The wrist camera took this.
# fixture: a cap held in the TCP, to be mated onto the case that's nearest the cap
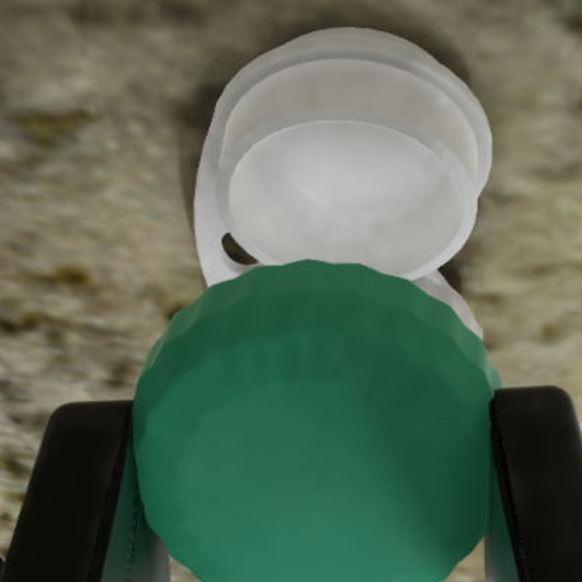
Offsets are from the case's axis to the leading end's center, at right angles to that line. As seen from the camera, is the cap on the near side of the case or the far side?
near

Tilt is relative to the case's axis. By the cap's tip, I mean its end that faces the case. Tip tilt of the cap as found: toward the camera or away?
As found, the tip is tilted 22° away from the camera.

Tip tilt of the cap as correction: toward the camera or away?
As correction, the tip should be tilted 22° toward the camera.

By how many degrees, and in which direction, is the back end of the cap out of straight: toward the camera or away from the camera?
22°, toward the camera
